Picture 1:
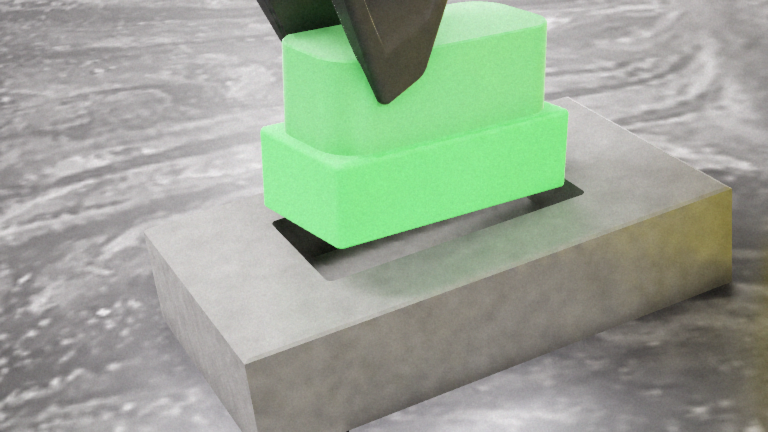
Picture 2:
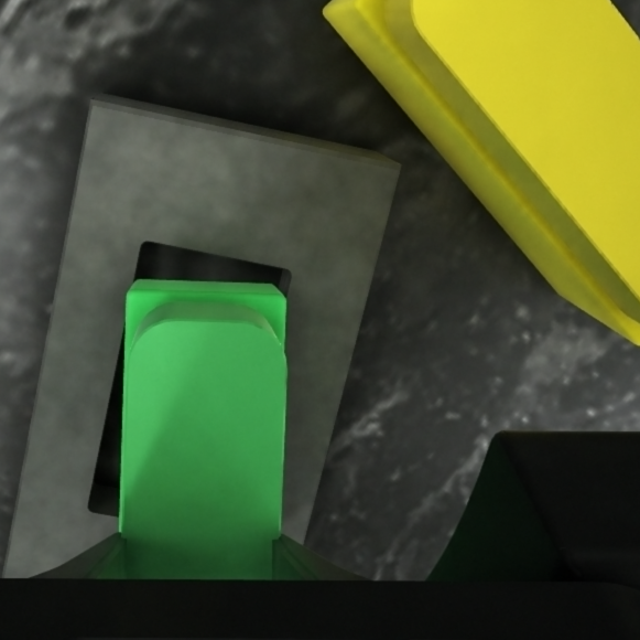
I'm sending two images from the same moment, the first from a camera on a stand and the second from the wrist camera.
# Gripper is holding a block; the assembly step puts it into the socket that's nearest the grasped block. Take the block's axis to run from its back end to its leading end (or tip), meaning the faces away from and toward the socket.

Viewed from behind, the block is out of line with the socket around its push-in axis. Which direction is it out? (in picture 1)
Counterclockwise

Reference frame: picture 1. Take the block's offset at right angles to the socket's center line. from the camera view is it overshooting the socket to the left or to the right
to the left

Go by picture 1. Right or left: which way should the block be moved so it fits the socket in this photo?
right

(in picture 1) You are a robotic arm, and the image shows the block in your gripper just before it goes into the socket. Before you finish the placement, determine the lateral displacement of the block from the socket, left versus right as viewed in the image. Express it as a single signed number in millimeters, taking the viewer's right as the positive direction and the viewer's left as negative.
-2 mm

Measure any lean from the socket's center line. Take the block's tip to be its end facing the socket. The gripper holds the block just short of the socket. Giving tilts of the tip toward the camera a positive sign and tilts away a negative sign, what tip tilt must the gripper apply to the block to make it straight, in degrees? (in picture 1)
-6°

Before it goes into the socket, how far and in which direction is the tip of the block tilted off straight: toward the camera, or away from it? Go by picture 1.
6° toward the camera

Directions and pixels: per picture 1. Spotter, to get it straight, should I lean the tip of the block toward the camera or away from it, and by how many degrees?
Away from the camera, 6°

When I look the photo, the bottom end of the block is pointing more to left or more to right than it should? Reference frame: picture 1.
left

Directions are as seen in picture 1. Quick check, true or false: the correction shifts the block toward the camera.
False

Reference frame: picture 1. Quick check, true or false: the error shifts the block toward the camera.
True
